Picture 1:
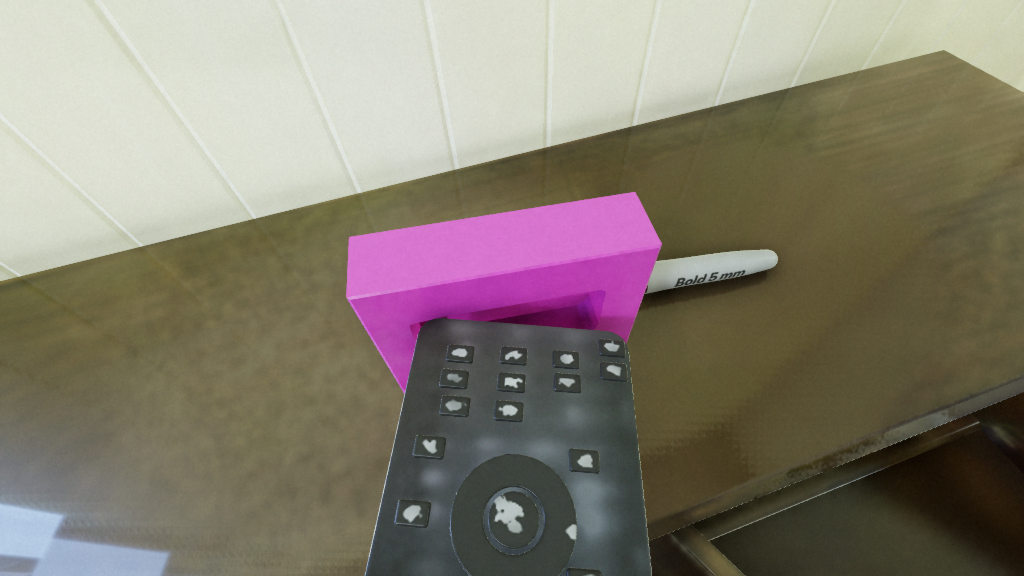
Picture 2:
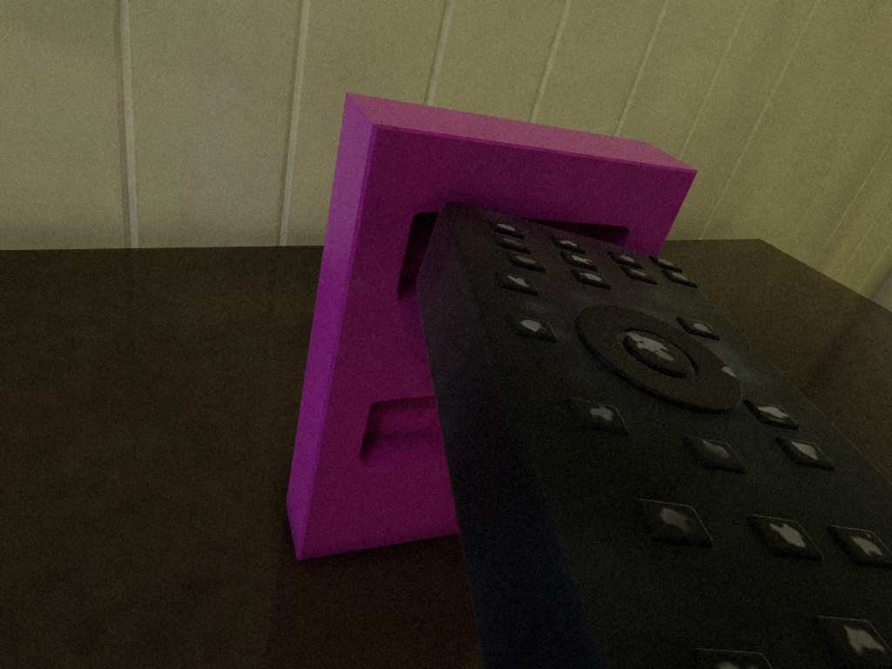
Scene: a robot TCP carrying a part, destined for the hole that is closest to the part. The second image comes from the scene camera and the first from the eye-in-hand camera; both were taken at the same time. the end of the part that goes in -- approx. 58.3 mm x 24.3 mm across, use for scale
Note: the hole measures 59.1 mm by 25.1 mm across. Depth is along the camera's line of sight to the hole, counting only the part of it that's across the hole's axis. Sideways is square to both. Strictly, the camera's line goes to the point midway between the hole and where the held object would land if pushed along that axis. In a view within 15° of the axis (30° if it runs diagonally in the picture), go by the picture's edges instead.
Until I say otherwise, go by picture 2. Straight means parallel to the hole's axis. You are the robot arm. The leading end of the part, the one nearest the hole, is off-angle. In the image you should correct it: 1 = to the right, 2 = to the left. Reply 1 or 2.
2
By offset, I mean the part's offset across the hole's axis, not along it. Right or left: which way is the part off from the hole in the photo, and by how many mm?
Right, 3.6 mm
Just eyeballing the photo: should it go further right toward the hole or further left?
It should go further left.
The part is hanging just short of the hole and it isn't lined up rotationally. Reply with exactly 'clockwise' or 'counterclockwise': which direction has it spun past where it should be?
clockwise
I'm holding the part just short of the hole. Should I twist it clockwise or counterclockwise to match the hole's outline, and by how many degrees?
Counterclockwise, 5 degrees.
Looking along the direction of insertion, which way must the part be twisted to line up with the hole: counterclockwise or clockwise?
counterclockwise
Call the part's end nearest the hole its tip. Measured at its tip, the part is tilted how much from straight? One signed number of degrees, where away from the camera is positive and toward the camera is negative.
+12°
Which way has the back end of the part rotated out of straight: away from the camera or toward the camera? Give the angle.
Toward the camera, 12°
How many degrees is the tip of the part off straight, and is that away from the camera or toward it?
12°, away from the camera
